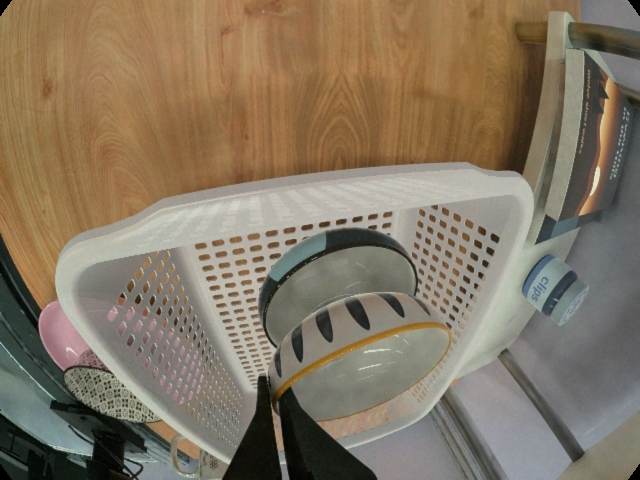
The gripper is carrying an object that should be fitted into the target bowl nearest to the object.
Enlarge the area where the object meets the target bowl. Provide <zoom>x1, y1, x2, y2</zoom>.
<zoom>180, 140, 520, 480</zoom>
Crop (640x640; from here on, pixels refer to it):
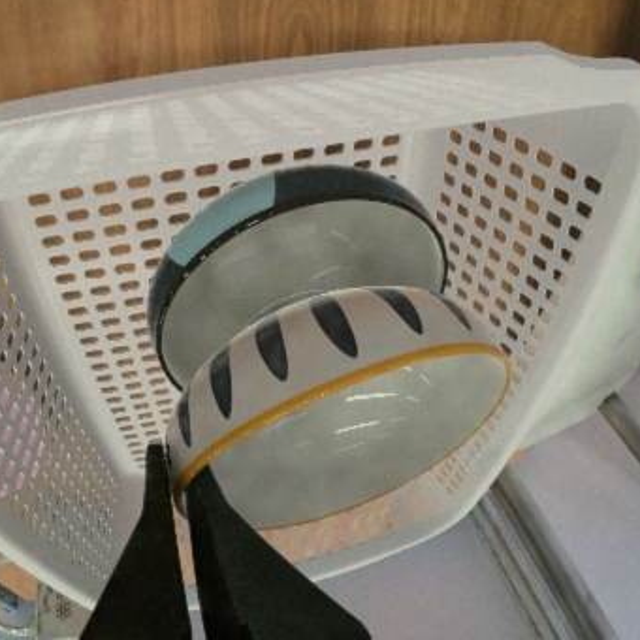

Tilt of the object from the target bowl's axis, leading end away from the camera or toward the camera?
Toward

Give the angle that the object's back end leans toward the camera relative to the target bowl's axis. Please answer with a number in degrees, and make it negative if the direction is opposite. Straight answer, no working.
-4
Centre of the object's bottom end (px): (300, 338)
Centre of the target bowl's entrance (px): (312, 325)
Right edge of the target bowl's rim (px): (443, 261)
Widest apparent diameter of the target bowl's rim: 298 px
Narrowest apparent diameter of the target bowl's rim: 187 px
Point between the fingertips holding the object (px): (173, 470)
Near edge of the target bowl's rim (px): (265, 217)
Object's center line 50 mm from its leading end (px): (353, 456)
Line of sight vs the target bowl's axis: 51°
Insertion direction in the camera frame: [-0.26, -0.51, 0.82]
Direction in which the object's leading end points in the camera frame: [-0.28, -0.56, 0.78]
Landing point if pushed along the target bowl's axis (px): (297, 332)
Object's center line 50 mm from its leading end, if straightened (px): (351, 452)
